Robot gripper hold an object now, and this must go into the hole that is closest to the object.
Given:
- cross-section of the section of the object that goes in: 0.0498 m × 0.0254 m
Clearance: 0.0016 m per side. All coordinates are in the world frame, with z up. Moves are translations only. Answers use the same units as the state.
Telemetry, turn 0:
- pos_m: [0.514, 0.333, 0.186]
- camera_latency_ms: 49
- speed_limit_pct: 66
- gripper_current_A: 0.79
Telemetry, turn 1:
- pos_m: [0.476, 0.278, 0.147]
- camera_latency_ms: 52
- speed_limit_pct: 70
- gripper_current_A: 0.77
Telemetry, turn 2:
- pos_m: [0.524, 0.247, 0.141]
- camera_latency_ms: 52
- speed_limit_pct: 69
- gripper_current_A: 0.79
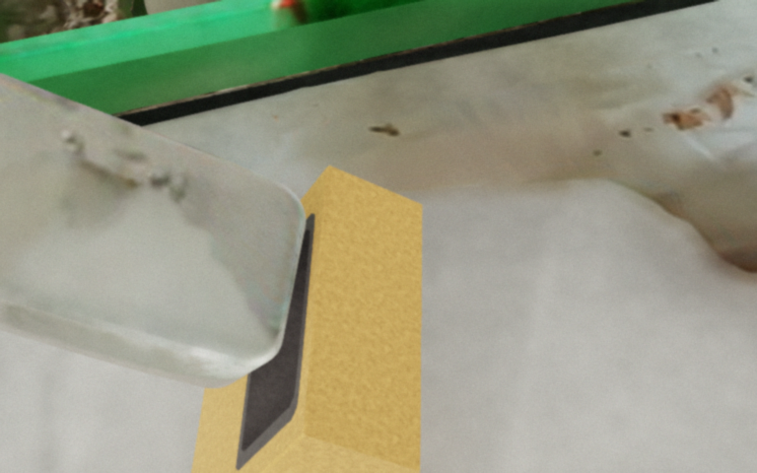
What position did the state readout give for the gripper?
[0.524, 0.247, 0.141]
